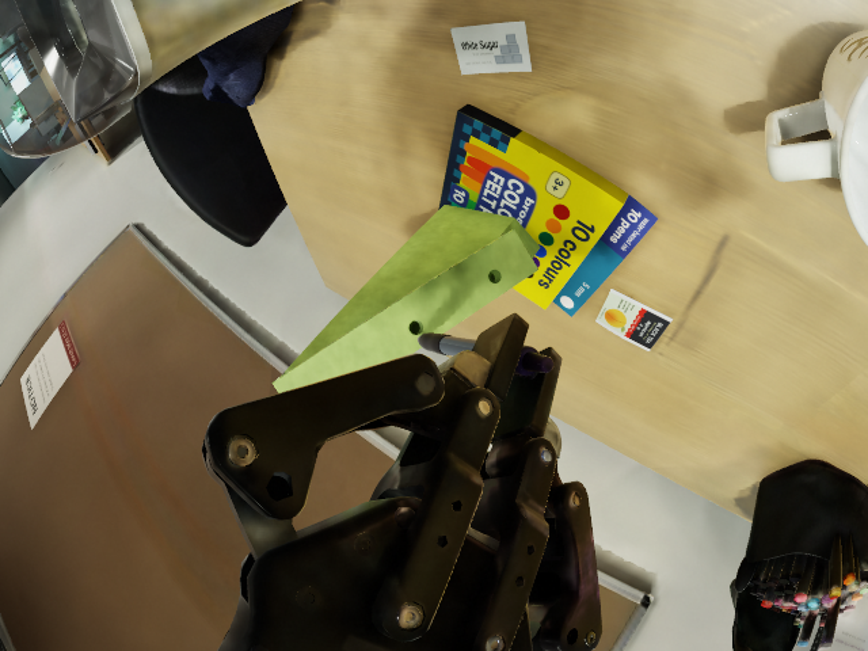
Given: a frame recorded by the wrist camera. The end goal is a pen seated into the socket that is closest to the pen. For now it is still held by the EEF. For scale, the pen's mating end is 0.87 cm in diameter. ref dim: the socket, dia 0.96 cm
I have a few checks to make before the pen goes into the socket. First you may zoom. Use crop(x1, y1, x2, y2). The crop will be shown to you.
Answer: crop(340, 270, 480, 410)
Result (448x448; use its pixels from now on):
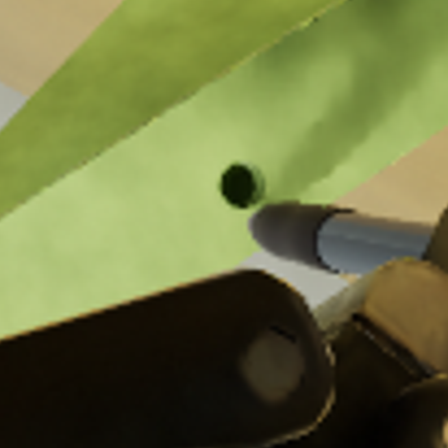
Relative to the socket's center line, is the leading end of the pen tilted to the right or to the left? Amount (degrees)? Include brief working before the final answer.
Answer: Leading end at (255, 223)
50 mm back along its center line: (340, 241)
If it were straight, that would be at (308, 236)
The difference has a component of 32.3 px to the right
At about 5.97 px/mm, that's 32.3 / 5.97 = 5.4 mm
Its tail end leans asin(5.4 / 50) = 6° that way, so its leading end points to the left
Answer: Left, 6°
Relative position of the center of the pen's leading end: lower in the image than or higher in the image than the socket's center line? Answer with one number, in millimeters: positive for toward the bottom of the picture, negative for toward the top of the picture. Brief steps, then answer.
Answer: Leading end at (255, 223), socket at (242, 185)
Gap along the axis ≈ 2.4 mm
Pushed straight in, it lands at (253, 223)
Its miss has a component of 38.2 px toward the bottom of the picture
Scale that way ≈ 4.91 px/mm
Offset = 38.2 / 4.91 = 7.8 mm
Answer: 7.8
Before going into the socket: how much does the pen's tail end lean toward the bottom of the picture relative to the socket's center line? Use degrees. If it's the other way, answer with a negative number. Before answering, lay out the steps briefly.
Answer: Leading end at (255, 223)
50 mm back along its center line: (340, 241)
If it were straight, that would be at (308, 236)
The difference has a component of 5.2 px toward the bottom of the picture
At about 6.12 px/mm, that's 5.2 / 6.12 = 0.8 mm
Its tail end leans asin(0.8 / 50) = 1° that way, so its leading end points toward the top of the picture
Answer: 1
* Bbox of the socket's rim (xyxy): [219, 161, 265, 209]
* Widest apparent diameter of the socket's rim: 47 px
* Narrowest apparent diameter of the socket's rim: 46 px
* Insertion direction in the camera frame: [-0.21, -0.01, 0.98]
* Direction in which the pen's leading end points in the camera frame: [-0.31, -0.02, 0.95]
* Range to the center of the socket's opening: 25.4 cm
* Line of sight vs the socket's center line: 9°
